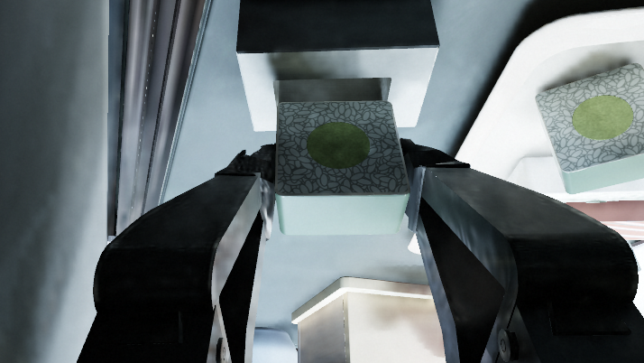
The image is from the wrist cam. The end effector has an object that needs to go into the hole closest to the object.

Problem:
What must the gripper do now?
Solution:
Swing the object's tail end 7 degrees farther from the camera, pivoting on its leading end. Move the object 2 mm closer to the camera. Then guide it straight in.
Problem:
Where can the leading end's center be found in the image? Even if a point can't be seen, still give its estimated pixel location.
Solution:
(333,122)
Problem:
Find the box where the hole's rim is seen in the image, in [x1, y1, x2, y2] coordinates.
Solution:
[272, 76, 392, 122]
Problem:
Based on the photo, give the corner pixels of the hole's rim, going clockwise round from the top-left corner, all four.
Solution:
(272,80), (392,76), (383,119), (278,122)
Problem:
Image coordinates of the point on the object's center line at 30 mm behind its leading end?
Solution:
(337,195)
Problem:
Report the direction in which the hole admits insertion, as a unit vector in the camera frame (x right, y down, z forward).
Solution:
[-0.02, -0.87, 0.49]
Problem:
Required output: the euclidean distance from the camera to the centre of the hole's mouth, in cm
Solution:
15.9 cm
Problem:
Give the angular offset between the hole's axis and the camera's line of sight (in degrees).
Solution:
51 degrees
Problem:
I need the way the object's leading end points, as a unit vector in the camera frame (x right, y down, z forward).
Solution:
[-0.01, -0.80, 0.60]
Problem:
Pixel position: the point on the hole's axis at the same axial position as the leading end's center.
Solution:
(332,119)
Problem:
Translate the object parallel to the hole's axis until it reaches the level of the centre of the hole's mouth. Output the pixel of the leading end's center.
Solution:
(332,104)
